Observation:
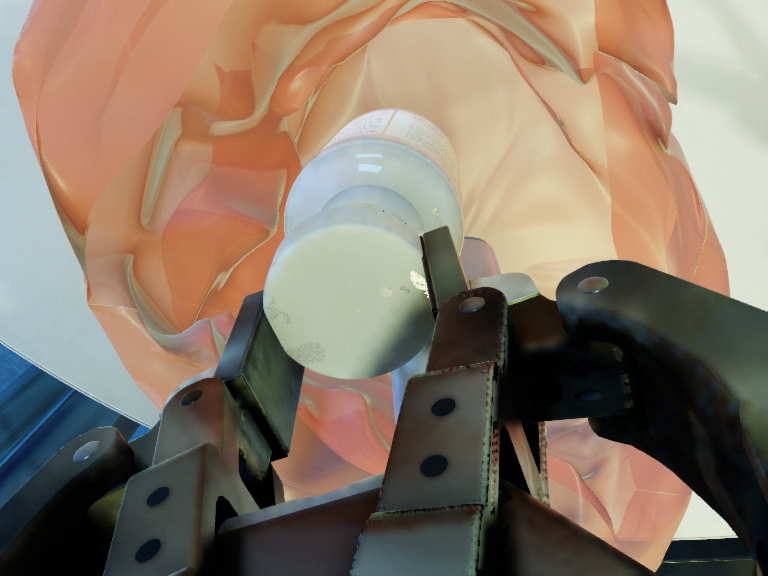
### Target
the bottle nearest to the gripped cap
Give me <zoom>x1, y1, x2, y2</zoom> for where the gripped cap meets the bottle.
<zoom>220, 160, 510, 450</zoom>
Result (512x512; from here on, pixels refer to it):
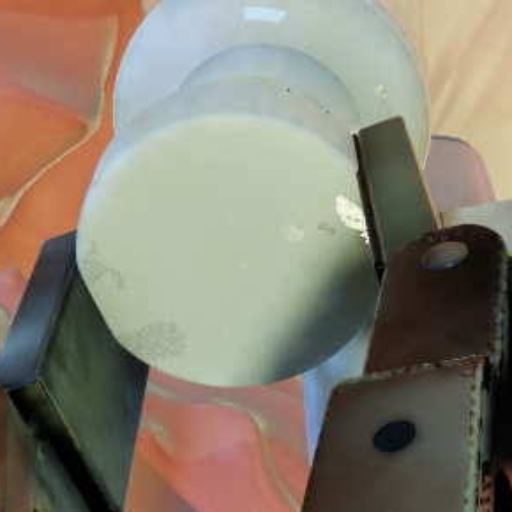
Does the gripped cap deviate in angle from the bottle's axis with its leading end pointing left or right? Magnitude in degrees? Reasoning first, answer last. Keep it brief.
Leading end at (235, 221)
10 mm back along its center line: (233, 256)
If it were straight, that would be at (223, 253)
The difference has a component of 9.9 px right
At about 7.92 px/mm, that's 9.9 / 7.92 = 1.2 mm
Its tail end leans asin(1.2 / 10) = 7° that way, so its leading end points left
=> 7° left
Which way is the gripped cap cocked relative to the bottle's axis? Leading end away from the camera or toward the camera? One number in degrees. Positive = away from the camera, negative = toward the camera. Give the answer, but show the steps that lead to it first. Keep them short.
If it were straight, the gripped cap would be seen about 26° from end-on
It's seen about 26° from end-on
Its tail end leans 26 - 26 = 0°
=> 0
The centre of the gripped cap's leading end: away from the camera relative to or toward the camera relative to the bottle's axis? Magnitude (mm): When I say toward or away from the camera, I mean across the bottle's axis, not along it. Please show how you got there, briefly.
Leading end at (235, 221), bottle at (252, 173)
Gap along the axis ≈ 21.4 mm
Pushed straight on, it lands at (255, 164)
Its miss has a component of 9.7 px toward the camera
Scale that way ≈ 6.02 px/mm
Offset = 9.7 / 6.02 = 1.6 mm
=> 1.6 mm toward
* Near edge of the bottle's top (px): (285, 81)
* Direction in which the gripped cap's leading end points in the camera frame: [-0.02, -0.45, 0.89]
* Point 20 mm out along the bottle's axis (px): (233, 227)
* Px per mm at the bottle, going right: 6.5
